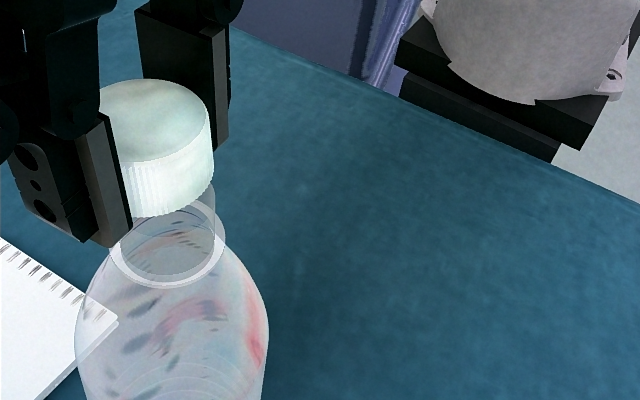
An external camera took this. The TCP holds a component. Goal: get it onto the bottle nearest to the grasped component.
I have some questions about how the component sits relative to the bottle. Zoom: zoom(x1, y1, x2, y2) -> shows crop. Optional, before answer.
zoom(0, 40, 310, 350)
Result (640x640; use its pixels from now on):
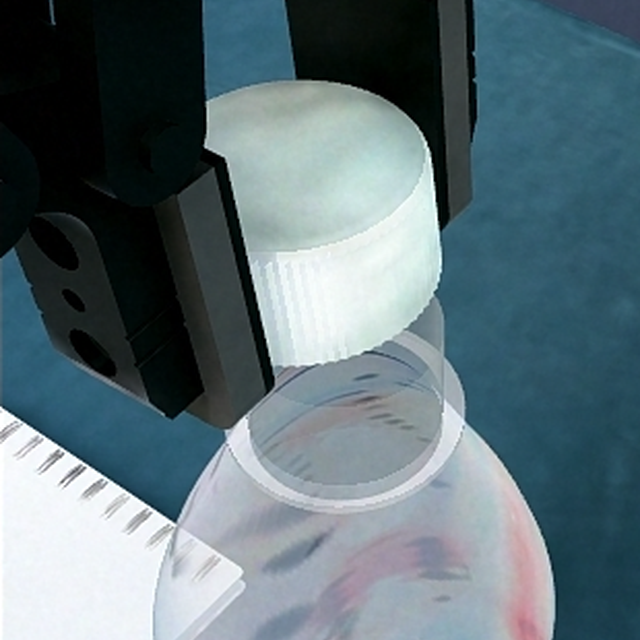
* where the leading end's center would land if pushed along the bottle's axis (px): (318, 391)
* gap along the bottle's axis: 24 mm
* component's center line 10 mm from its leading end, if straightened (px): (302, 212)
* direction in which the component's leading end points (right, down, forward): [-0.05, 0.69, 0.72]
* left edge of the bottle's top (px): (221, 416)
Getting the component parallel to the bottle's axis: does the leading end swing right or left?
left
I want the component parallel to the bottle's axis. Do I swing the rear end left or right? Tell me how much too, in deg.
3.6° right
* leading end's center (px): (307, 270)
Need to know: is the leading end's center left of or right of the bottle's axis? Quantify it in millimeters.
3 mm left
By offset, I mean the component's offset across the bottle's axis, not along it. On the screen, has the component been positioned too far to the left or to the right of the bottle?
It has been positioned too far to the left.
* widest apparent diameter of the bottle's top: 240 px
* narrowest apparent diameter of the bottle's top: 185 px
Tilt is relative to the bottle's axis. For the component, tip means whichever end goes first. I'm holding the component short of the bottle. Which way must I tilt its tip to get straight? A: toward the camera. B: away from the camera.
B
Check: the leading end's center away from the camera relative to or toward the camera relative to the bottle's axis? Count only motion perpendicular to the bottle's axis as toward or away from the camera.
away
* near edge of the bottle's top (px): (354, 504)
